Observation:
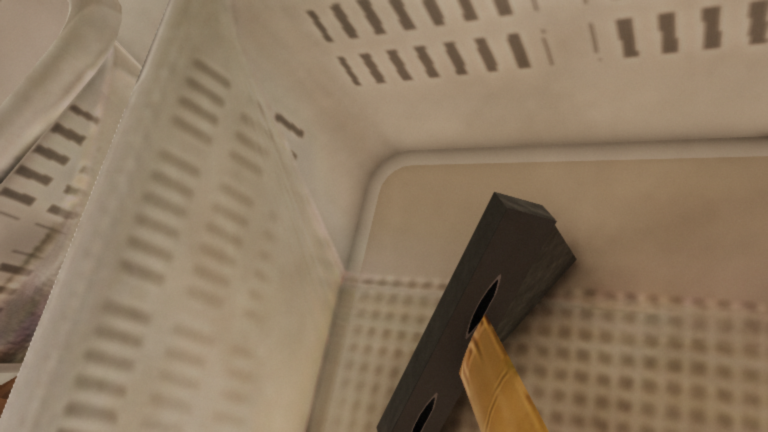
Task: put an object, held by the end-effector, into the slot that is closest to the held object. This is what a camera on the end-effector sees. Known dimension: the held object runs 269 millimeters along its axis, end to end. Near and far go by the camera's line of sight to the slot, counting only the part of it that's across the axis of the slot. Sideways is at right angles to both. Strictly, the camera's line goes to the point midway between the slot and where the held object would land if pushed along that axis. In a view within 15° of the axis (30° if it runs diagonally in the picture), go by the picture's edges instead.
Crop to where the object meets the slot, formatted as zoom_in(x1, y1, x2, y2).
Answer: zoom_in(370, 162, 640, 432)
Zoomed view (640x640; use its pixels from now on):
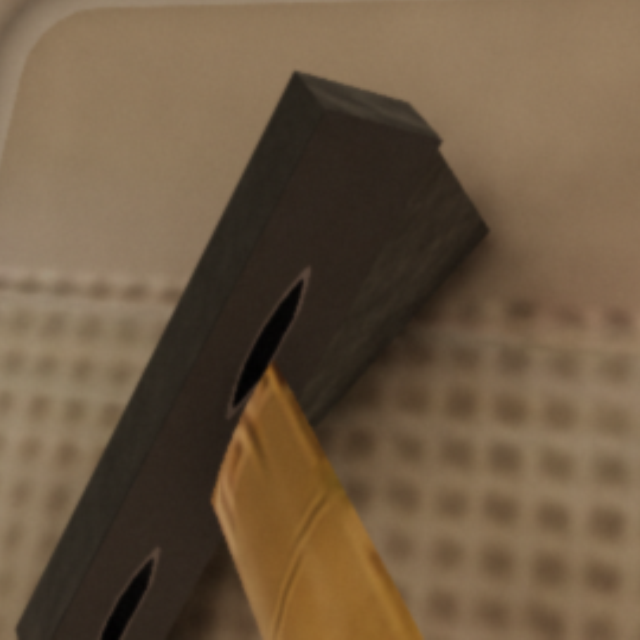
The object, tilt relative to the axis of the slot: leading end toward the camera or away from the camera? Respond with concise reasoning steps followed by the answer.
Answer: If it were straight, the object would be seen about 46° from end-on
It's seen about 33° from end-on
Its rear end leans 46 - 33 = 13° toward the camera, so its leading end points away from the camera
Answer: Away
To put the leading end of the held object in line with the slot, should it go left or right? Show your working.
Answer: Leading end at (242, 431), slot at (266, 344)
Gap along the axis ≈ 21.5 mm
Pushed straight in, it lands at (207, 363)
Its miss has a component of 60.7 px left
Scale that way ≈ 4.8 px/mm
Offset = 60.7 / 4.8 = 12.6 mm
Answer: Right
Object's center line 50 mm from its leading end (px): (311, 586)
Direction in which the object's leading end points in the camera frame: [-0.09, -0.31, 0.95]
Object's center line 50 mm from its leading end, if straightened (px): (341, 628)
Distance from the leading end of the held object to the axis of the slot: 13.0 mm
